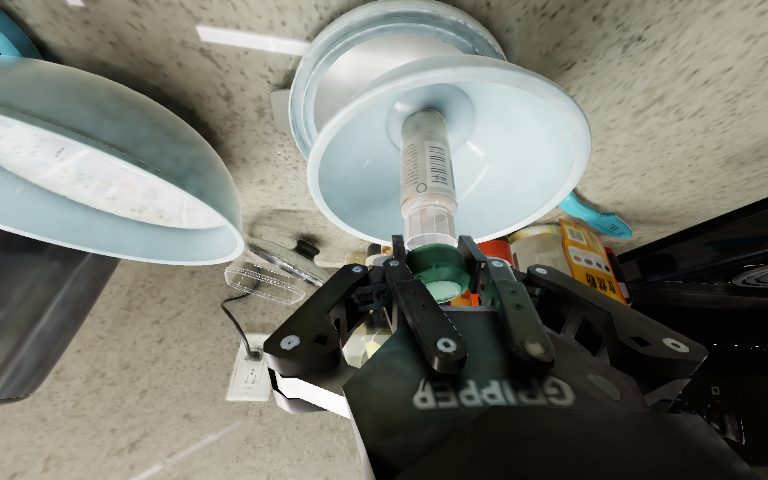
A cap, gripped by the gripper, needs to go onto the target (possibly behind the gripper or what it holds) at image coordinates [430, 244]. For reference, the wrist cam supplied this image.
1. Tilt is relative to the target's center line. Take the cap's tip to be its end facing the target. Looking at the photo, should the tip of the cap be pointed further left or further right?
It should be pointed further right.
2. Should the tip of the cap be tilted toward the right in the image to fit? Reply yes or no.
yes
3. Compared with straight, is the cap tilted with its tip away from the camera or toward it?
It's tilted with its tip away from the camera.
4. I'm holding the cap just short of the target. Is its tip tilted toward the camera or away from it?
Away from the camera.
